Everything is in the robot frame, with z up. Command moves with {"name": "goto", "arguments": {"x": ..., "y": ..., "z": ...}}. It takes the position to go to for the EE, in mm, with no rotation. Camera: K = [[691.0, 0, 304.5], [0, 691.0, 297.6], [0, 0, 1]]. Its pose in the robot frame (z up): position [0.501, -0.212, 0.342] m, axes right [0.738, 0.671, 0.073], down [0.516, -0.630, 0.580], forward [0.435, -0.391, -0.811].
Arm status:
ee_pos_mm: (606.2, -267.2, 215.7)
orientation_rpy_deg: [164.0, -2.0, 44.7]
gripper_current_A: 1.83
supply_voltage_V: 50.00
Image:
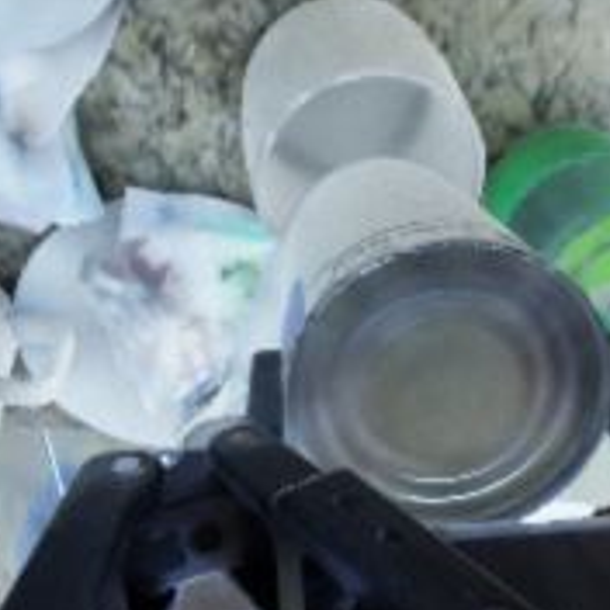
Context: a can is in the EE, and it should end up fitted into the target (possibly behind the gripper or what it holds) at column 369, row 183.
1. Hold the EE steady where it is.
{"name": "goto", "arguments": {"x": 606.2, "y": -267.2, "z": 215.7}}
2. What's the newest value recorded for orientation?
[164.0, -2.0, 44.7]
